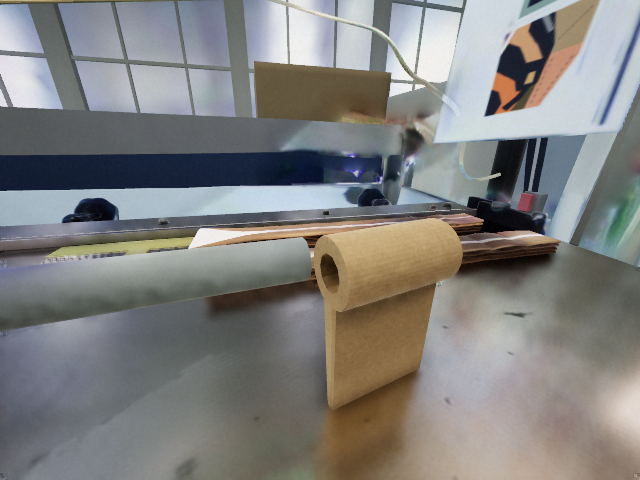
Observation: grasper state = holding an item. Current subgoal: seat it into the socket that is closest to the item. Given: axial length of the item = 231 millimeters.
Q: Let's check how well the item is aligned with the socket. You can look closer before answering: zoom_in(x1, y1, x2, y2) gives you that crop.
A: zoom_in(90, 130, 390, 430)
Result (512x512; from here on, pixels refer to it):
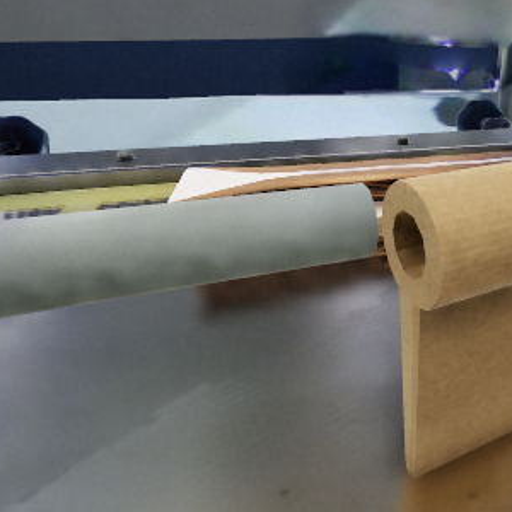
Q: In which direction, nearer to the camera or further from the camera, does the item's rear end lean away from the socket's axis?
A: Further
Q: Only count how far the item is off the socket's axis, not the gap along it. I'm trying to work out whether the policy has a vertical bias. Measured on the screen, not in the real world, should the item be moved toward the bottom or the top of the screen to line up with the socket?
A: Bottom
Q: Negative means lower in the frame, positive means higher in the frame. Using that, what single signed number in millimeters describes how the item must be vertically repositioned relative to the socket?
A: -6.0 mm
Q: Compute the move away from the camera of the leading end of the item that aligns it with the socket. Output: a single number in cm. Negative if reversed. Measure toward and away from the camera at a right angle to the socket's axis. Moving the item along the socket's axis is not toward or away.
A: +0.49
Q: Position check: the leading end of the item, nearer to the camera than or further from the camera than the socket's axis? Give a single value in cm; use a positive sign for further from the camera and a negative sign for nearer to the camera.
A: -0.49
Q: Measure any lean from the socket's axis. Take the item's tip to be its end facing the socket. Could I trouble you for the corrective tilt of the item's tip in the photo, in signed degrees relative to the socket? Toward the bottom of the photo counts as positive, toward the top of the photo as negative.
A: -3.5°
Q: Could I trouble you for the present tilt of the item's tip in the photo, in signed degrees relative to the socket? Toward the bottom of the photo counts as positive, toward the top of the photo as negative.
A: +3.5°
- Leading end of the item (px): (366, 219)
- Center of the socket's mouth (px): (408, 244)
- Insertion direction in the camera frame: [0.90, -0.15, 0.40]
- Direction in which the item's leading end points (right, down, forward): [0.94, -0.10, 0.34]
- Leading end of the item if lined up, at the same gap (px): (364, 255)
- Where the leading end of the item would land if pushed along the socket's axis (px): (412, 210)
